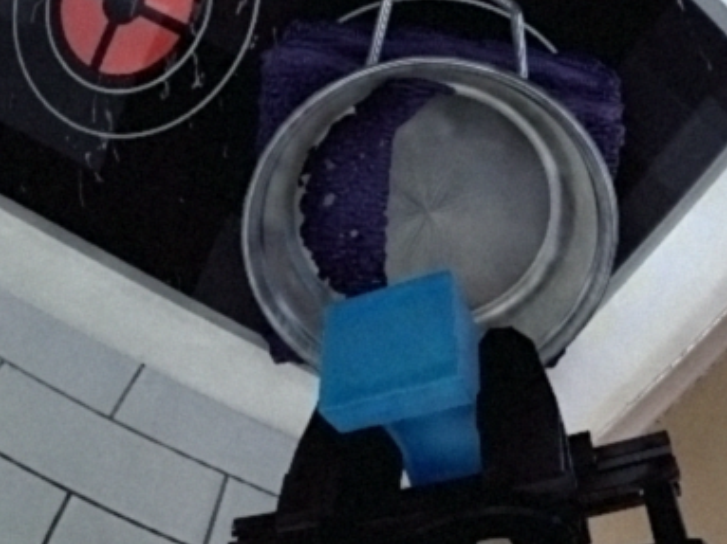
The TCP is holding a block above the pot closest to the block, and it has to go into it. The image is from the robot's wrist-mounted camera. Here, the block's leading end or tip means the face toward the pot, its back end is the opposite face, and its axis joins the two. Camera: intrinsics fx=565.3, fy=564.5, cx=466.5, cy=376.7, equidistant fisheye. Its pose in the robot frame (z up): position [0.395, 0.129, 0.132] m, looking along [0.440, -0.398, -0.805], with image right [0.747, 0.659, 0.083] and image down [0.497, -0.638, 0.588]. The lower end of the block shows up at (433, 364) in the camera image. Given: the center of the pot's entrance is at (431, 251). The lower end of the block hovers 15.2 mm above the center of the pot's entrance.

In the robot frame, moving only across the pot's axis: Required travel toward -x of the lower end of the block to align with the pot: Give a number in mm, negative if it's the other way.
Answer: 15.5
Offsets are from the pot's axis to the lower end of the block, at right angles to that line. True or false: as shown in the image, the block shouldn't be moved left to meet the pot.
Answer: True
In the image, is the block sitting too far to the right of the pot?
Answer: No
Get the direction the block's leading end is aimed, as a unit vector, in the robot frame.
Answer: [-0.23, 0.24, -0.94]
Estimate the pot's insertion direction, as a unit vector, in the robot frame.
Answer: [0.00, 0.00, -1.00]
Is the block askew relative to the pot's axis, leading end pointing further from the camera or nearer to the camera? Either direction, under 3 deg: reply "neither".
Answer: Nearer
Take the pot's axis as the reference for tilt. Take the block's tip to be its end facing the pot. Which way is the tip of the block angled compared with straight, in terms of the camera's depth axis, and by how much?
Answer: Toward the camera, 19°
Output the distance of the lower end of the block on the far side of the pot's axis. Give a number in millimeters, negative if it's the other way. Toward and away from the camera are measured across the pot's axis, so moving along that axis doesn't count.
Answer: 24.2
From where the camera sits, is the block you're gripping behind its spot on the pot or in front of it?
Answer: Behind
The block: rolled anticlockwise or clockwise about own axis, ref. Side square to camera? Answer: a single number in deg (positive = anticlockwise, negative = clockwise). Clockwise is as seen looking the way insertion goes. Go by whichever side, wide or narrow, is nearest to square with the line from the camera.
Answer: 17
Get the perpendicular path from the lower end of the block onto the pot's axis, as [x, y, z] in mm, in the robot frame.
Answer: [-15.5, 18.6, 0.0]
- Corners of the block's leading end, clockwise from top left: (324, 304), (449, 267), (515, 409), (423, 430)
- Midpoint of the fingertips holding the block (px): (436, 369)
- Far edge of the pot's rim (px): (440, 398)
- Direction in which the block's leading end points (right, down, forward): [-0.09, -0.82, 0.56]
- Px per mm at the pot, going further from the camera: 3.6
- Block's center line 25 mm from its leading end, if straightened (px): (437, 429)
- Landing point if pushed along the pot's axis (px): (431, 332)
